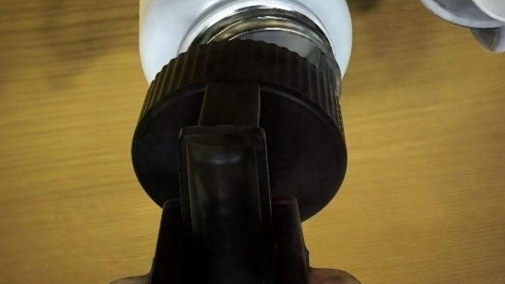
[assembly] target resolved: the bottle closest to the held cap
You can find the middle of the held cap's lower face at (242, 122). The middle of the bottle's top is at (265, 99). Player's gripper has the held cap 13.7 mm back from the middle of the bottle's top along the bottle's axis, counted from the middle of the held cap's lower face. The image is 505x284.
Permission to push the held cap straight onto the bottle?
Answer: No. Tilt the held cap's back end 11° right and 2° toward the camera, pivoting on its leading end. Shift the held cap 10 mm right and 3 mm away from the camera. Then guide it straight on.
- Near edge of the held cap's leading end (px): (216, 38)
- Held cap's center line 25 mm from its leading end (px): (238, 174)
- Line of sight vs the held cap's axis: 40°
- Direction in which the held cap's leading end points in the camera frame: [0.02, -0.66, 0.75]
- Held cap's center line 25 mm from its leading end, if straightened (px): (253, 168)
